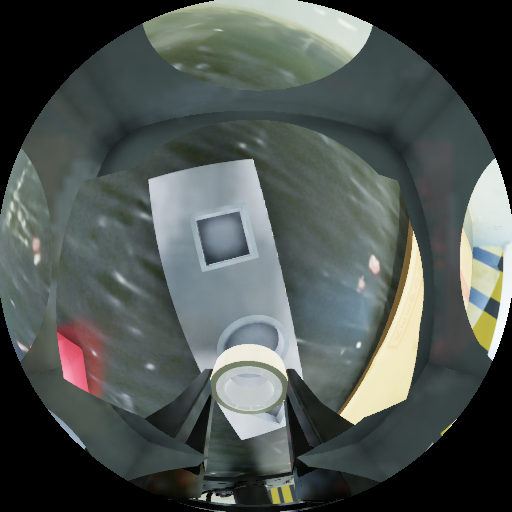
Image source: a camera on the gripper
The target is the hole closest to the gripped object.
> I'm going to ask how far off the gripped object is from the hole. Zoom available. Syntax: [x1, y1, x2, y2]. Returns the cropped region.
[190, 290, 330, 430]
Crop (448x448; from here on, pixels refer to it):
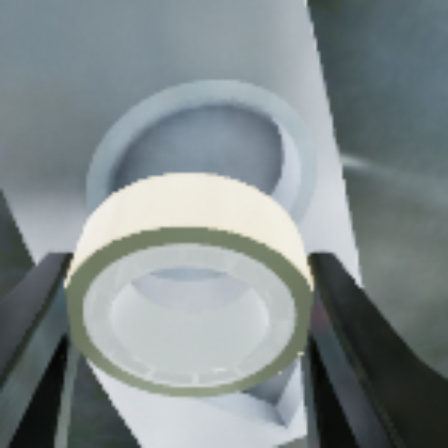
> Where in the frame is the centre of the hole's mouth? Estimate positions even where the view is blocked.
(207, 189)
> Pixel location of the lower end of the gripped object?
(190, 265)
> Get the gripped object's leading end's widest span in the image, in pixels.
223 px
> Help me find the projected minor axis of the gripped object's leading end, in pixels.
167 px
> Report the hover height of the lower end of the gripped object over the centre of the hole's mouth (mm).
19 mm
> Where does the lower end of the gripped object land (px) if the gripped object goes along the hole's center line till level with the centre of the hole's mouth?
(172, 216)
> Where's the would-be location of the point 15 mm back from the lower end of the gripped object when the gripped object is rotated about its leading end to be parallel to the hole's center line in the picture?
(210, 314)
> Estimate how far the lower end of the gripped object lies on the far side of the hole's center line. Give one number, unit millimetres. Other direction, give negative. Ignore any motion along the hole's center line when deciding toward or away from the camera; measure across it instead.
3
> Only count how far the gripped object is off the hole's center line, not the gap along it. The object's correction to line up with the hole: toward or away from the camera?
Toward
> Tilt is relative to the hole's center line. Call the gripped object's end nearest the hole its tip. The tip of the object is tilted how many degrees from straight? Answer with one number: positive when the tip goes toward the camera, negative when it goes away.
-4°
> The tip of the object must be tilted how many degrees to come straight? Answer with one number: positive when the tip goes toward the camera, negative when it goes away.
+4°
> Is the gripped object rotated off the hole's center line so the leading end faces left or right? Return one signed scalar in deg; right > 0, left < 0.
13
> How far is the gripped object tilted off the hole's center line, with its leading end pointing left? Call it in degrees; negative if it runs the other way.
-13
